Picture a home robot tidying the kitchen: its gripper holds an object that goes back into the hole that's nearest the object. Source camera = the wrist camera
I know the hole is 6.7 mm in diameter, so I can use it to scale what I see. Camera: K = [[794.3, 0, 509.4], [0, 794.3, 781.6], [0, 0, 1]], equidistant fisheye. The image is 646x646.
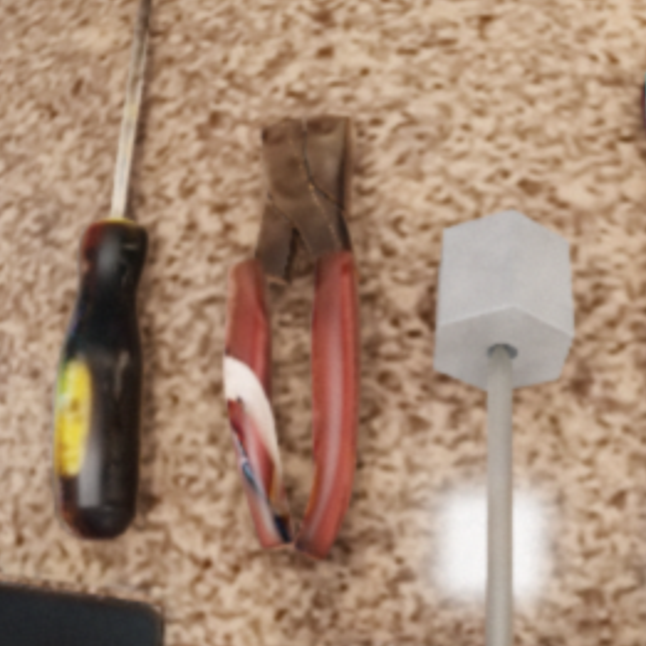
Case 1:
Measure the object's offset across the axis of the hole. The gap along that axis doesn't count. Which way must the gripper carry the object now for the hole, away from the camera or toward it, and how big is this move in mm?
Away from the camera, 3 mm.

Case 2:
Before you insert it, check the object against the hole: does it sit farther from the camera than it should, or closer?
Closer

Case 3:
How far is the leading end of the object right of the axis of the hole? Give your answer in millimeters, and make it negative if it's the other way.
0

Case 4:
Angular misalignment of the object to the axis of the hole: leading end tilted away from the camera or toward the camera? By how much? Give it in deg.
toward, 2°

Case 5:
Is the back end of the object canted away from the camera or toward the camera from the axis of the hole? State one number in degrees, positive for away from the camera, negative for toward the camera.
2

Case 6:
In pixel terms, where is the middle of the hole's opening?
[502, 352]

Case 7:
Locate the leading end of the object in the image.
[499, 345]

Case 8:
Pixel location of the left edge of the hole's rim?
[486, 353]

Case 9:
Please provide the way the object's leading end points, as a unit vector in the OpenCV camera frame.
[-0.01, -1.00, 0.10]

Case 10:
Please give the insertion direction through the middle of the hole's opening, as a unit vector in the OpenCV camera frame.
[-0.01, -0.99, 0.12]

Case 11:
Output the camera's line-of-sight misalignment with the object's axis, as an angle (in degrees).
53°

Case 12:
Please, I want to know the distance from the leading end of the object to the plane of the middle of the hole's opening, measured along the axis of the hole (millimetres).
1 mm

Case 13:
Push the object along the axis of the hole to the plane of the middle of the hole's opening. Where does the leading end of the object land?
[499, 343]
